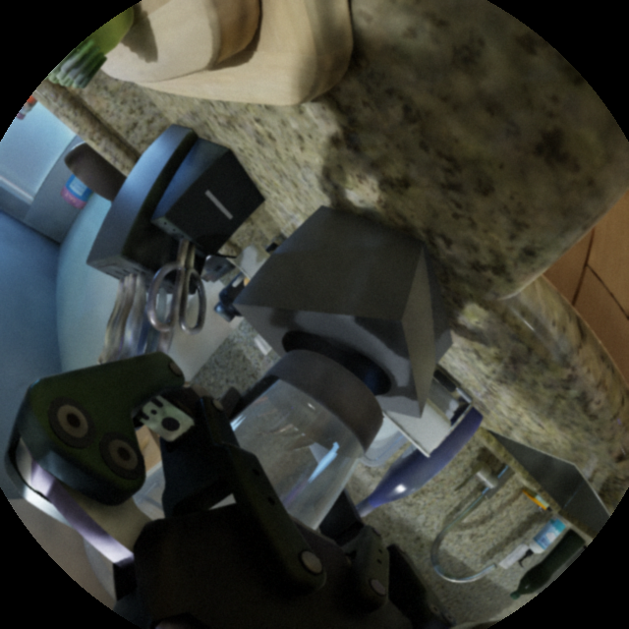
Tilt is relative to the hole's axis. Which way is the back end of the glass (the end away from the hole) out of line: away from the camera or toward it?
Toward it
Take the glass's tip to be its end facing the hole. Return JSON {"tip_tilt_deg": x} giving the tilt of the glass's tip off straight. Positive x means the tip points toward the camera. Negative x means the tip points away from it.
{"tip_tilt_deg": -9}
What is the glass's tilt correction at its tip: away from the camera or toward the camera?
The tip needs 9° toward the camera.
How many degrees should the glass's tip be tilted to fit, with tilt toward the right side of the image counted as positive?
-12°
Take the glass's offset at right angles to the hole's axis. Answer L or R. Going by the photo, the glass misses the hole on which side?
R
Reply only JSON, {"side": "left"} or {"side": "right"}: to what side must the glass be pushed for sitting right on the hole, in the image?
{"side": "left"}
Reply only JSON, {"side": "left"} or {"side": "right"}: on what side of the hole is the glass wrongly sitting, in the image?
{"side": "right"}
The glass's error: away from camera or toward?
Toward the camera.
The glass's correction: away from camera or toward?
Away from the camera.
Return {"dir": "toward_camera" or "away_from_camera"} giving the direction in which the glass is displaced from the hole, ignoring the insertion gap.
{"dir": "toward_camera"}
